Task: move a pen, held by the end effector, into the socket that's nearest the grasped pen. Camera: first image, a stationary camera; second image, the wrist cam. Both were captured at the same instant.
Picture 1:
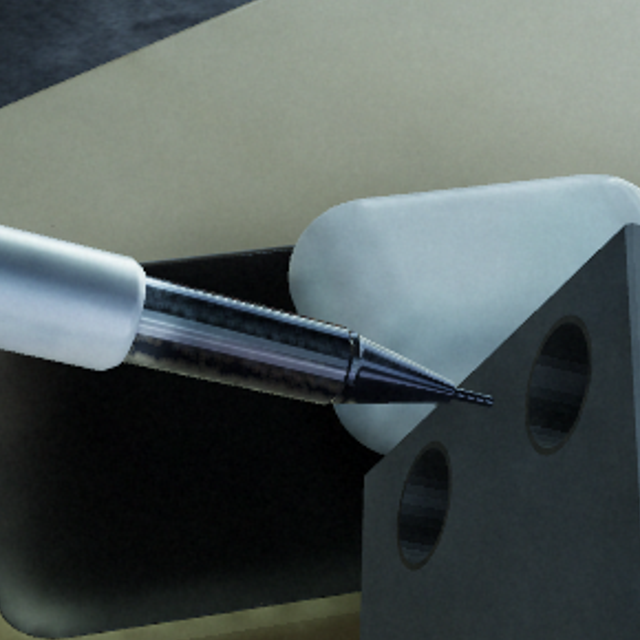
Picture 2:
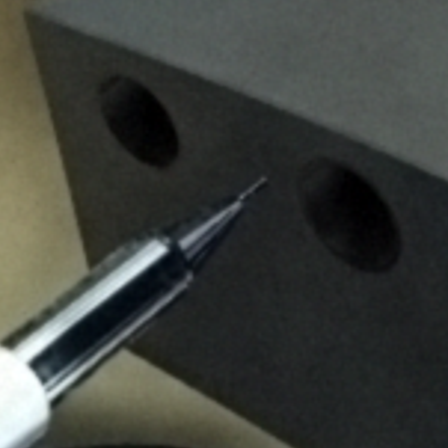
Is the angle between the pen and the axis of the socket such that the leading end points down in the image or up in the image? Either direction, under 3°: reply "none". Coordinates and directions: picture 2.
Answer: none

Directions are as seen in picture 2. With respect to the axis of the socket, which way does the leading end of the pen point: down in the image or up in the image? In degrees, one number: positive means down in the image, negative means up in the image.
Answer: -1

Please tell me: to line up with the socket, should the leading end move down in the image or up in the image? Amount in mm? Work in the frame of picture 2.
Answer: 7 mm down

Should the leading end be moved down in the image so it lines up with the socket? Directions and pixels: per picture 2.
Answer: yes

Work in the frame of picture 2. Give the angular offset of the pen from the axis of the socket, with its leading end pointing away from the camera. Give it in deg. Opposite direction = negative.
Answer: +1

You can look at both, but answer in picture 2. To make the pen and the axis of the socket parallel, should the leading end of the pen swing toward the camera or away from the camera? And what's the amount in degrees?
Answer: 1° toward

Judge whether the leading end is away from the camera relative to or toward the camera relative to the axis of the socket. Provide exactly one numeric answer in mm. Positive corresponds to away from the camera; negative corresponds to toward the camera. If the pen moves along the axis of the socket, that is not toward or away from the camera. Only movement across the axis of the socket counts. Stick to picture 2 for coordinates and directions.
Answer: +4

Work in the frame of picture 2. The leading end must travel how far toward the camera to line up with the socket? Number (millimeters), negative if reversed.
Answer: +4
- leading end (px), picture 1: (491, 402)
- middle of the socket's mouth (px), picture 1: (557, 384)
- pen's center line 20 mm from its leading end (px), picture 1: (286, 354)
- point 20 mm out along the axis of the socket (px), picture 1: (347, 339)
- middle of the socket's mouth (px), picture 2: (348, 215)
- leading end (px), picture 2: (263, 182)
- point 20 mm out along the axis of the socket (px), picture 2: (210, 330)
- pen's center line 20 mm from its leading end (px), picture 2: (126, 294)
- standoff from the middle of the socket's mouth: 2 mm
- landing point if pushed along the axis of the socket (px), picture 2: (278, 170)
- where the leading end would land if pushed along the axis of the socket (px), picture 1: (514, 406)
